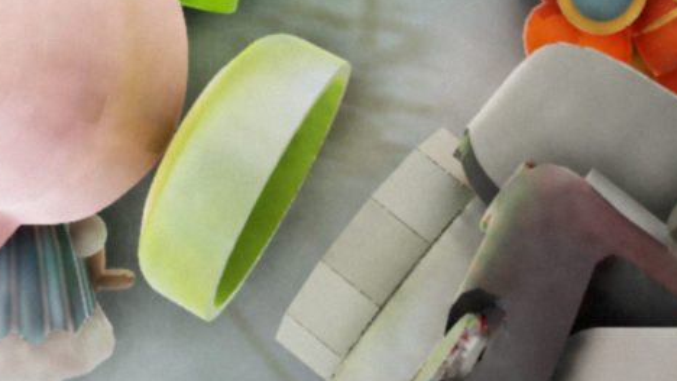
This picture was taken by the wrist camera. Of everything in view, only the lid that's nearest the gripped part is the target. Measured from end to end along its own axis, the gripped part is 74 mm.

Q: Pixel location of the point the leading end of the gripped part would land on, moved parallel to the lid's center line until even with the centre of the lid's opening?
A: [273, 185]
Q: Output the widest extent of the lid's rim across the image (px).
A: 261
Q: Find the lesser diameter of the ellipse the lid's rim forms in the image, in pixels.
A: 31
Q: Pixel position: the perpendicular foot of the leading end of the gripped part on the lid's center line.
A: [363, 238]
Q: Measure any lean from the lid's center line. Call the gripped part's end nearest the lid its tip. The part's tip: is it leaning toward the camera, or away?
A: away
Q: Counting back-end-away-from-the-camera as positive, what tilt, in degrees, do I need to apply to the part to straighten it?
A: 5 degrees
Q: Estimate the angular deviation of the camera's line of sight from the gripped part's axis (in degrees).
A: 83
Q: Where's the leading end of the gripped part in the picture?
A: [363, 234]
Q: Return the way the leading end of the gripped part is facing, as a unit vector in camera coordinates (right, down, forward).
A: [-0.78, -0.62, 0.08]
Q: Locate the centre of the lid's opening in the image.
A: [280, 192]
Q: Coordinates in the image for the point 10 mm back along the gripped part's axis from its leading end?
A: [419, 279]
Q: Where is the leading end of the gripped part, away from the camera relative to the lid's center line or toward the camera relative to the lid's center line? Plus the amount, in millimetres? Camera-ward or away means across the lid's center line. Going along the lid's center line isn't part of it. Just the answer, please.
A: 10.7 mm toward
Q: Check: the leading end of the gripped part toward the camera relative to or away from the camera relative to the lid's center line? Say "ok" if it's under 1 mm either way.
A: toward
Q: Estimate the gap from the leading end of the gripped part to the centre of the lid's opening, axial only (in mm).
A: 14.0
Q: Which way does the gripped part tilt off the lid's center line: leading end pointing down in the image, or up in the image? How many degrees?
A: 10° up
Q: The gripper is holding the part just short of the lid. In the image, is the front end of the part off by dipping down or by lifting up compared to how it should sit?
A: up
